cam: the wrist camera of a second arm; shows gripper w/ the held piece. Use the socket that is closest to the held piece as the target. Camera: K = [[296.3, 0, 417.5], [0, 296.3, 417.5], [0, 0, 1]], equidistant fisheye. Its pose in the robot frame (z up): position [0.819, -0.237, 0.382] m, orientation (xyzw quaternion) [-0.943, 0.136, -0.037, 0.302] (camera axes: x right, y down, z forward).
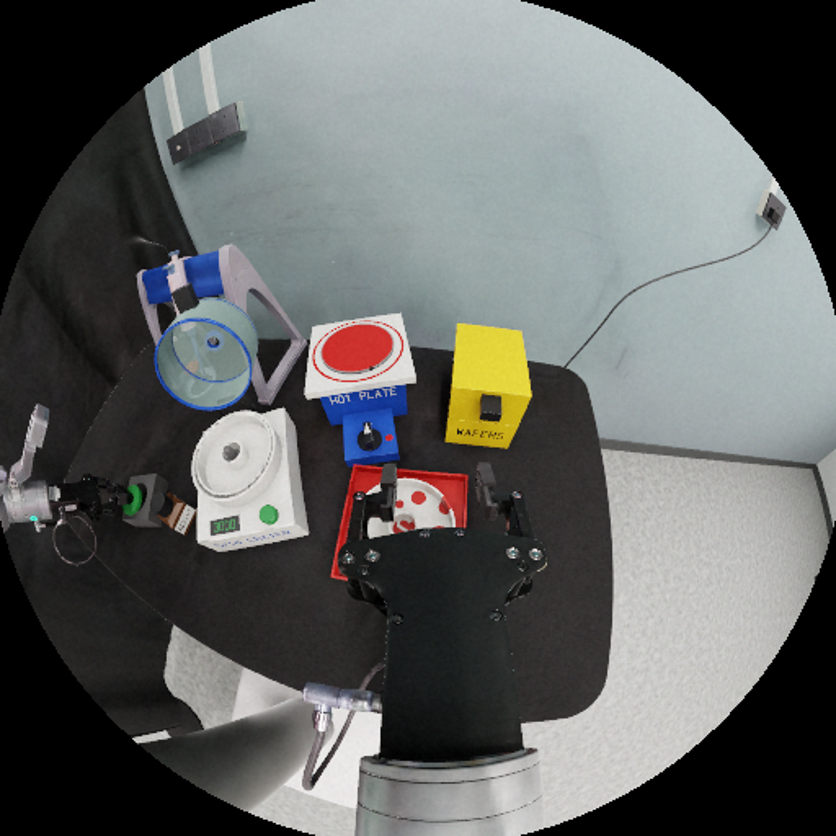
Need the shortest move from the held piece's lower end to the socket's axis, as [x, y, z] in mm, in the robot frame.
[5.6, 7.9, 0.0]
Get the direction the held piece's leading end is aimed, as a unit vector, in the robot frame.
[0.00, 0.02, -1.00]
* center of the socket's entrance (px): [137, 497]
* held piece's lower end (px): [133, 500]
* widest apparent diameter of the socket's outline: 31 px
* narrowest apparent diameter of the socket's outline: 17 px
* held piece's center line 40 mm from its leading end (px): [117, 491]
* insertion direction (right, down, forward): [0.01, 0.58, 0.82]
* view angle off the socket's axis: 55 deg
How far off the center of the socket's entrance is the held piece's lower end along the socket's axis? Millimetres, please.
Can't tell exactly at this size: about 0 to 12 mm. A closer look would settle it.
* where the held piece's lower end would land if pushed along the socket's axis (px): [134, 501]
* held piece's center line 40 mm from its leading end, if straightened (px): [117, 491]
